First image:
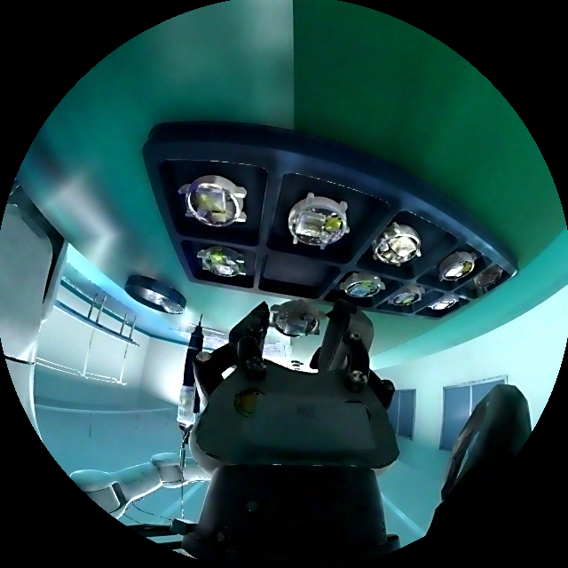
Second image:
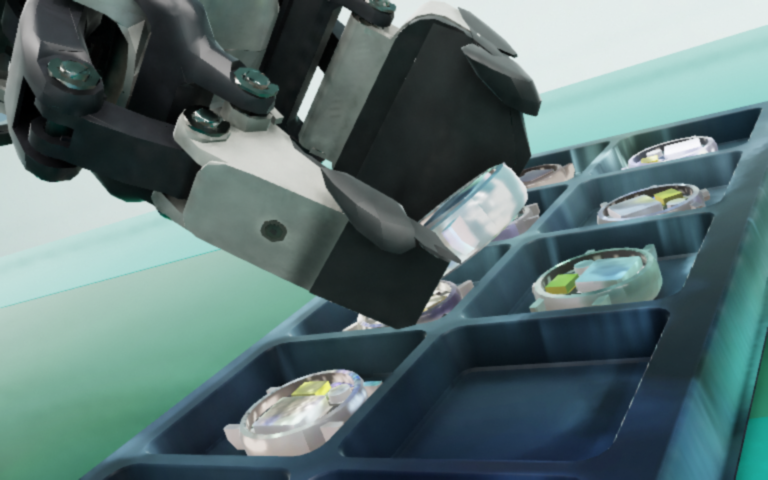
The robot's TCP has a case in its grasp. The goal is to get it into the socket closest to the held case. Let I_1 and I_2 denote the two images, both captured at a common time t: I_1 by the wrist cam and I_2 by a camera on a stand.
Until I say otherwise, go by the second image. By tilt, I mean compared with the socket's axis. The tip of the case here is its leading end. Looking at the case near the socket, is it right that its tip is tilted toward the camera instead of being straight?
Yes
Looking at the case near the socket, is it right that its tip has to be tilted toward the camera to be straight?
No
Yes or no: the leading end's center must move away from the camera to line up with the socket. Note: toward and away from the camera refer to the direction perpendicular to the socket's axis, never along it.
no
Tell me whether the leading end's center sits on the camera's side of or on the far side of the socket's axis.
far side
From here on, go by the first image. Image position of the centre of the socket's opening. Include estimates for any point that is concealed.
(295, 280)
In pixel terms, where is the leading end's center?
(296, 315)
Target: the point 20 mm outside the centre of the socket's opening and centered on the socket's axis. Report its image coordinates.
(294, 301)
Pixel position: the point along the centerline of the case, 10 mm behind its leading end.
(296, 325)
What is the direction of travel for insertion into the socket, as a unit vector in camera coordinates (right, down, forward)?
[0.09, -0.88, 0.47]
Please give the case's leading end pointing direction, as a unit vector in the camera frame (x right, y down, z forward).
[0.09, -0.64, 0.76]
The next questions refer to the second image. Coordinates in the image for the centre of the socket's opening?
(507, 378)
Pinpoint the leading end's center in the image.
(466, 247)
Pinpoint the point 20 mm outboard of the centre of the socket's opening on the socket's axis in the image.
(481, 300)
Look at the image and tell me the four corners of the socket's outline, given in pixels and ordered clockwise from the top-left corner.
(447, 327), (673, 306), (604, 460), (329, 456)
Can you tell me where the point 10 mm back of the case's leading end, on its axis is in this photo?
(438, 213)
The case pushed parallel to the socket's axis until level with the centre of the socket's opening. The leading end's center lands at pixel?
(508, 372)
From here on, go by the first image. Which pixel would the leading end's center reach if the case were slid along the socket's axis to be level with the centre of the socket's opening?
(299, 280)
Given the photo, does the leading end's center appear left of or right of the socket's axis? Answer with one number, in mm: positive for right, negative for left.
2.8
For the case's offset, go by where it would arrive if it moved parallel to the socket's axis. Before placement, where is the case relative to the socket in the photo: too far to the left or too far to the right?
It's too far to the right.
